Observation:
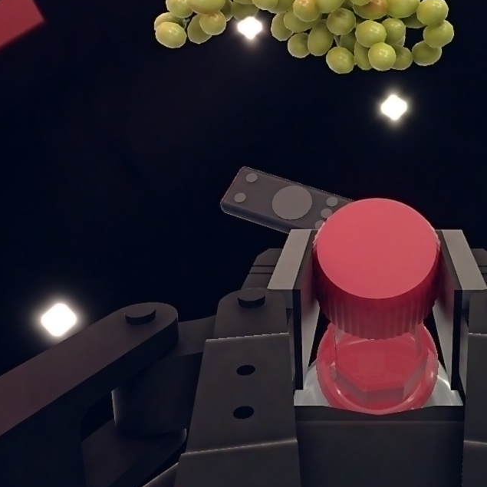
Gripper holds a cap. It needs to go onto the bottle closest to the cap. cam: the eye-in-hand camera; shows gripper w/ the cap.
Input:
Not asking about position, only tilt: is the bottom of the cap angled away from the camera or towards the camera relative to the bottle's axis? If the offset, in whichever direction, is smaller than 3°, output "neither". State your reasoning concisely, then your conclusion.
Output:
If it were straight, the cap would be seen about 25° from end-on
It's seen about 31° from end-on
Its back end leans 31 - 25 = 6° away from the camera, so its bottom points towards the camera
=> Towards
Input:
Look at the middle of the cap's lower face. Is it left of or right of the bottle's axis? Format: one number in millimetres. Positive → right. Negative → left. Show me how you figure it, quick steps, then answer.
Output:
Bottom at [376, 281], bottle at [377, 339]
Gap along the axis ≈ 5.4 mm
Pushed straight on, it lands at [376, 290]
Its miss has a component of 1.4 px left
Scale that way ≈ 4.05 px/mm
Offset = 1.4 / 4.05 = 0.3 mm
=> -0.3
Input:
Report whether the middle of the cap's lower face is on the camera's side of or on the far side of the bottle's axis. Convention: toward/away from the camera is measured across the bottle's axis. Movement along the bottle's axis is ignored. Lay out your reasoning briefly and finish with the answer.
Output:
Bottom at [376, 281], bottle at [377, 339]
Gap along the axis ≈ 5.4 mm
Pushed straight on, it lands at [376, 290]
Its miss has a component of 48.8 px away from the camera
Scale that way ≈ 3.89 px/mm
Offset = 48.8 / 3.89 = 12.5 mm
=> Far side
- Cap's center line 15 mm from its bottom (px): [376, 247]
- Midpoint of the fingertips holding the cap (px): [376, 276]
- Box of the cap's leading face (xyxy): [314, 231, 438, 340]
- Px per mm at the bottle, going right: 4.2
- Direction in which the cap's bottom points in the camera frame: [0.00, 0.67, 0.74]
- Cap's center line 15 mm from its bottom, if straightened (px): [376, 253]
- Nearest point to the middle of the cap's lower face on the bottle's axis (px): [377, 331]
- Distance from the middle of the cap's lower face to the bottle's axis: 12.5 mm
